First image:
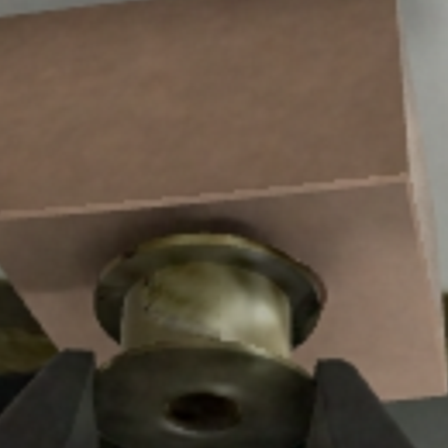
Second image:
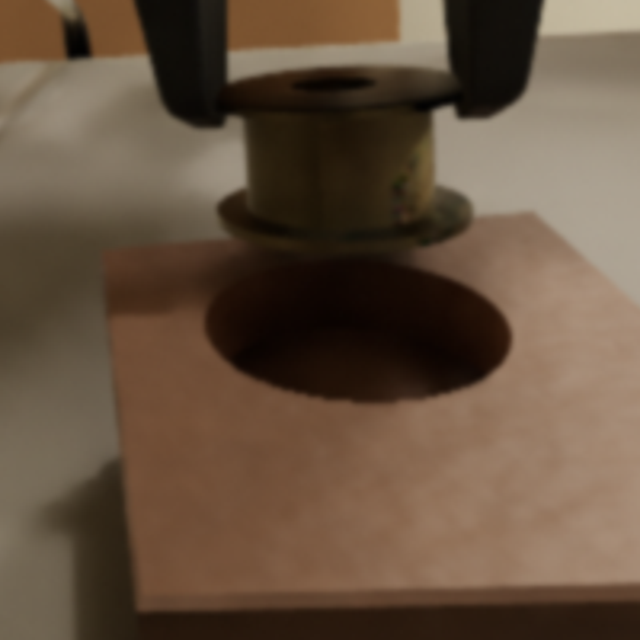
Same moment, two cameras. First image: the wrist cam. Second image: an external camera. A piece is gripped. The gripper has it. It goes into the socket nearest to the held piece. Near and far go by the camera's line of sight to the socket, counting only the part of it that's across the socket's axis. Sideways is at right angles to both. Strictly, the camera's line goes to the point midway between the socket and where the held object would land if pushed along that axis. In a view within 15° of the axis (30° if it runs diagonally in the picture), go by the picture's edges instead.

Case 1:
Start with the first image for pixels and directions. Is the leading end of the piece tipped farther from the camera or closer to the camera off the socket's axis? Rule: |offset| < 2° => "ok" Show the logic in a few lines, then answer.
If it were straight, the piece would be seen about 62° from end-on
It's seen about 55° from end-on
Its rear end leans 62 - 55 = 7° closer to the camera, so its leading end points farther from the camera
=> farther
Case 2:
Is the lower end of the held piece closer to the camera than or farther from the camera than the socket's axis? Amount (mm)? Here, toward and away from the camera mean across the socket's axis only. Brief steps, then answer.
The first image: leading end at [207, 302], socket at [212, 298]
The second image: leading end at [339, 215], socket at [349, 322]
Let g be the gap along the axis, d the offset away from the first image's camera, and s the offset to the right in the first image
s ≈ -0.4 mm
In the first image it looks 0.4 mm out along the axis: 0.88 g + 0.47 d = 0.4
In the second image it looks 9.1 mm out along the axis: 0.87 g - 0.49 d = 9.1
Solving: g = 5.3 mm, d = -9.1 mm
=> 9.1 mm closer
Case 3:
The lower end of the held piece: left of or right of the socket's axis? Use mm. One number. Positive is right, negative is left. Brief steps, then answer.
Leading end at [207, 302], socket at [212, 298]
Gap along the axis ≈ 5.3 mm
Pushed straight in, it lands at [208, 252]
Its miss has a component of 4.7 px left
Scale that way ≈ 10.51 px/mm
Offset = 4.7 / 10.51 = 0.4 mm
=> -0.4
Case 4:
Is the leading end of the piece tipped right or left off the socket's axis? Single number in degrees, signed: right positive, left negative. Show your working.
Leading end at [207, 302]
10 mm back along its center line: [203, 396]
If it were straight, that would be at [204, 403]
The difference has a component of 0.5 px left
At about 11.65 px/mm, that's 0.5 / 11.65 = 0.0 mm
Its rear end leans asin(0.0 / 10) = 0° that way
=> 0
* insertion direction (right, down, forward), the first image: [0.02, -0.74, 0.67]
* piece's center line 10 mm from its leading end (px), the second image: [334, 103]
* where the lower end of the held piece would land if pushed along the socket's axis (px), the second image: [341, 270]
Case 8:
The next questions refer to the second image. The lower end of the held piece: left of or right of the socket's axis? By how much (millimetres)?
0.4 mm left
